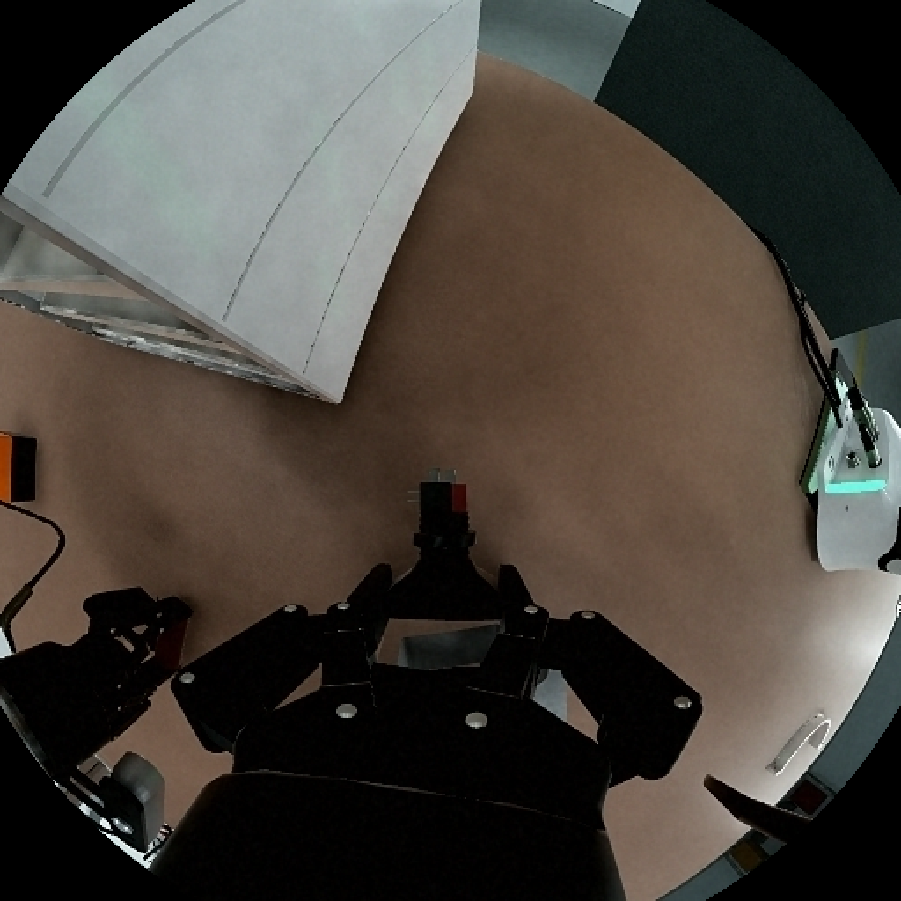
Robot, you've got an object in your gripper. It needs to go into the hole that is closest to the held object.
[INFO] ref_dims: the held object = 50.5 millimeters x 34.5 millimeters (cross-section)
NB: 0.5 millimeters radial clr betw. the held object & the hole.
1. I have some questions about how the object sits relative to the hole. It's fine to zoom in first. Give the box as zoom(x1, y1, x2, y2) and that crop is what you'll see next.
zoom(310, 430, 620, 740)
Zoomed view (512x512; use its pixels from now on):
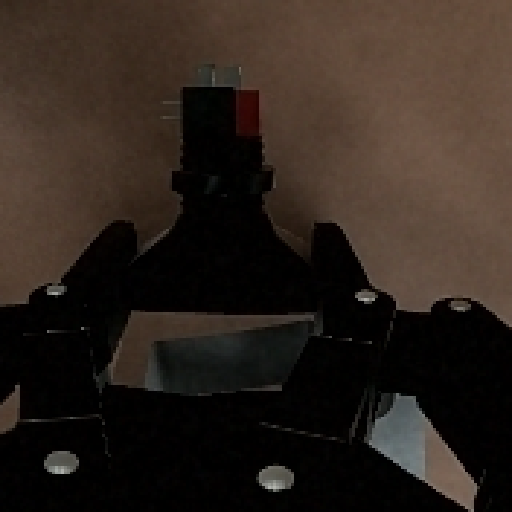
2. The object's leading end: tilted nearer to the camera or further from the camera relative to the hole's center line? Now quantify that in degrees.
4.0° nearer
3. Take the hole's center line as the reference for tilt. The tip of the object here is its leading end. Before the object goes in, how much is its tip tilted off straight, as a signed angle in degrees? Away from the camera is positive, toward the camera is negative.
-4.0°
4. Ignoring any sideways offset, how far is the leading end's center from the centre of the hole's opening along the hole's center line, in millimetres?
21.9 mm
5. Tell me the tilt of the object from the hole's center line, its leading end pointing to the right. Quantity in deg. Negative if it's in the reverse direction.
-8.2
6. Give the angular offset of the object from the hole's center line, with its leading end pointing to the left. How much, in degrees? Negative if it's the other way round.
8.2
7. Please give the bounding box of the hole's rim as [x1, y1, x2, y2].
[141, 318, 334, 400]
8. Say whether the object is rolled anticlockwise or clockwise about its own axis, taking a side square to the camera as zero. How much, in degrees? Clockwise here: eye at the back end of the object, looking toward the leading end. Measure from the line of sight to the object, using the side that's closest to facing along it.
4.5° clockwise
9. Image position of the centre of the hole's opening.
(235, 358)
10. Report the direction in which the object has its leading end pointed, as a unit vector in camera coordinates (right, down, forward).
[0.01, 0.99, -0.11]
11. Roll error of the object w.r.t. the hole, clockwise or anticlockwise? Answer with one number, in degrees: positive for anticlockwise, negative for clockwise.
-5.5
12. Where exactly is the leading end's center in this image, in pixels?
(223, 293)
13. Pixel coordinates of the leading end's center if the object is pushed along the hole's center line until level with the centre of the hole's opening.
(235, 358)
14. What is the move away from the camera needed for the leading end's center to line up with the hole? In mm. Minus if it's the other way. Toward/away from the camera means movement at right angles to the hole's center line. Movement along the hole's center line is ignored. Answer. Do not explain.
0.0
